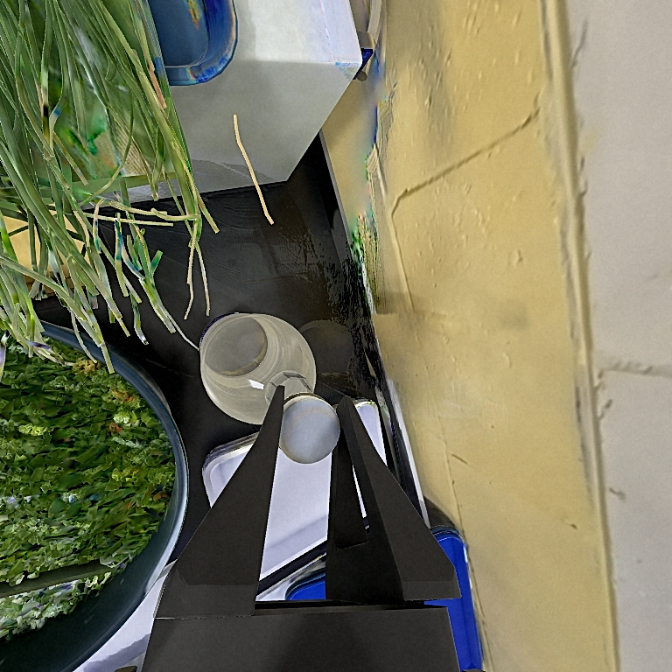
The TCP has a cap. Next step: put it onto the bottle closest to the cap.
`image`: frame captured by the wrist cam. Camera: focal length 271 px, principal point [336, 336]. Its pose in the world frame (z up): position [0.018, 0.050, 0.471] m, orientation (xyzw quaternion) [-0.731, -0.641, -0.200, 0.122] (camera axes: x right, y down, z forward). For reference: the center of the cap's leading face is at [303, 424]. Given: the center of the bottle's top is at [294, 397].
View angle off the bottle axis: 25°
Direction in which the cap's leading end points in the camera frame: [-0.27, 0.14, 0.95]
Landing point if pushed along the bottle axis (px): [292, 412]
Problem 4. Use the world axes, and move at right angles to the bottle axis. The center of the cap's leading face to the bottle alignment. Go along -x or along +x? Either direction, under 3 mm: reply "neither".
-x
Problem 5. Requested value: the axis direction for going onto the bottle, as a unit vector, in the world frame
[0.00, 0.00, -1.00]
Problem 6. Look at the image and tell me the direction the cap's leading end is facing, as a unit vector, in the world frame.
[0.24, 0.15, -0.96]
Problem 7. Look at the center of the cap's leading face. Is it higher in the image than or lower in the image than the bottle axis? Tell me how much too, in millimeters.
Lower, 9 mm
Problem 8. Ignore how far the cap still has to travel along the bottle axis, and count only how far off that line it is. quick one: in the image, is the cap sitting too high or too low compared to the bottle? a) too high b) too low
b
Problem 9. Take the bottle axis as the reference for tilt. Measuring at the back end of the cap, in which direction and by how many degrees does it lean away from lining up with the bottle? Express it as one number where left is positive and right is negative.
+10°
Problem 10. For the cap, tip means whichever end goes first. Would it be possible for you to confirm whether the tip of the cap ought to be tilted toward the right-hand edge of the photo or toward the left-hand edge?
It ought to be tilted toward the left-hand edge.
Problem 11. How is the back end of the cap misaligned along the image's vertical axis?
Tilted up
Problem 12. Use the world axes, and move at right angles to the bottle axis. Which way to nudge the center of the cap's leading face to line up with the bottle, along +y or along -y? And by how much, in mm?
+y, 2 mm
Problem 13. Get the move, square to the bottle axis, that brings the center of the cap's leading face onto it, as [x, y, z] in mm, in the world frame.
[-8.4, 1.9, 0.0]
